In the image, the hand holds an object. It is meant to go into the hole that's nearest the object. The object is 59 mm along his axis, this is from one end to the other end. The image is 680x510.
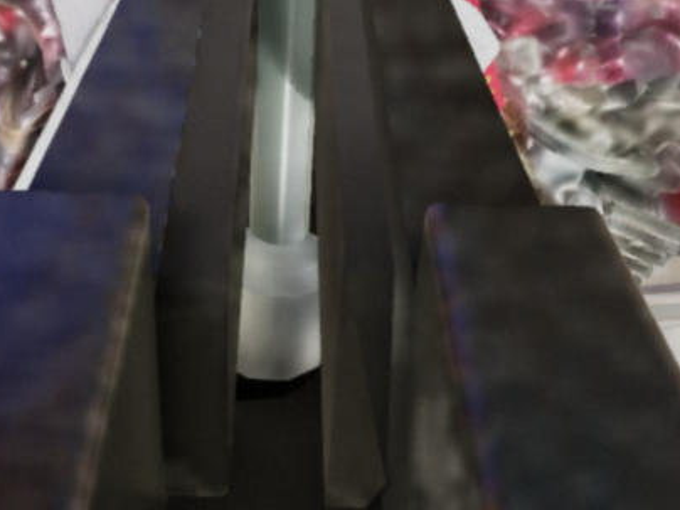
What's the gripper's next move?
Tilt the object's rear end 9° left and 4° towards the camera, pivoting on its leading end. Move the object 7.0 mm away from the camera. Then slide it straight in.
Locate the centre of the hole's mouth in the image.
[260, 347]
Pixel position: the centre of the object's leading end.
[269, 352]
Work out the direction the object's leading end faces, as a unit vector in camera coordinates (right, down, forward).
[-0.07, 0.94, 0.34]
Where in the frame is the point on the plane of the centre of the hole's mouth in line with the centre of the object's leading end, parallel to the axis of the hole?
[275, 400]
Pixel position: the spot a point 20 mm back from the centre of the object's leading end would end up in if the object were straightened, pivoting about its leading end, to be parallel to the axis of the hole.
[244, 168]
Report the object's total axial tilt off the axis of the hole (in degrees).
10
